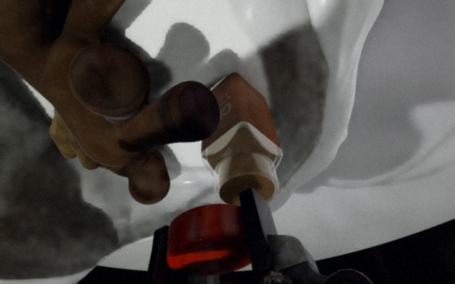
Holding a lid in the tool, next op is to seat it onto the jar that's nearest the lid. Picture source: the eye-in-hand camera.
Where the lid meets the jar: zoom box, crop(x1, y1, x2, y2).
crop(70, 54, 300, 284)
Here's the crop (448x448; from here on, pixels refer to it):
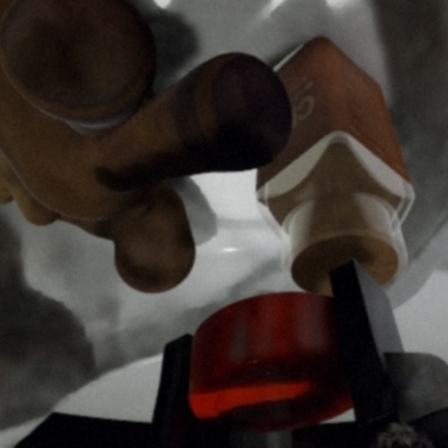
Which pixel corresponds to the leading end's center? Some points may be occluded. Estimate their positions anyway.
(278, 339)
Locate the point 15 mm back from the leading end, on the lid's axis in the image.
(283, 399)
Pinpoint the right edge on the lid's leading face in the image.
(362, 327)
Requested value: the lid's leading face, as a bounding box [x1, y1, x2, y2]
[192, 290, 361, 377]
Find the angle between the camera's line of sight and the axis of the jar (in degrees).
56.6°
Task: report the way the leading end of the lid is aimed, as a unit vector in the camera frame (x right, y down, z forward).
[-0.12, -0.66, 0.74]
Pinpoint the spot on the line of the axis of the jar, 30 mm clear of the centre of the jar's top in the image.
(358, 372)
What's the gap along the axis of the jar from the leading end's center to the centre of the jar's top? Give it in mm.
21.0 mm
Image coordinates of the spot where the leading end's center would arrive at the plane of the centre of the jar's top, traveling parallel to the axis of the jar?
(278, 270)
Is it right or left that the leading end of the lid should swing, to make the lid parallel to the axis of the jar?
right
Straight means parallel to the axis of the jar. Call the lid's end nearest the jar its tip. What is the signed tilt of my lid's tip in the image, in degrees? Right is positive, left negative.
-4.5°
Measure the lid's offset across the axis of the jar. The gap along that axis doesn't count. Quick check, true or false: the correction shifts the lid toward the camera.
False
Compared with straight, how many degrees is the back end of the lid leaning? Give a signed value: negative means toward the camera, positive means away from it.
-1.5°
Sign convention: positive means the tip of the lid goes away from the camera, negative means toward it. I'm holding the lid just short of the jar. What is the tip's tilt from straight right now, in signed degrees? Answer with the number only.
1.5
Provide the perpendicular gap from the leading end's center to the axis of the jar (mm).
19.8 mm
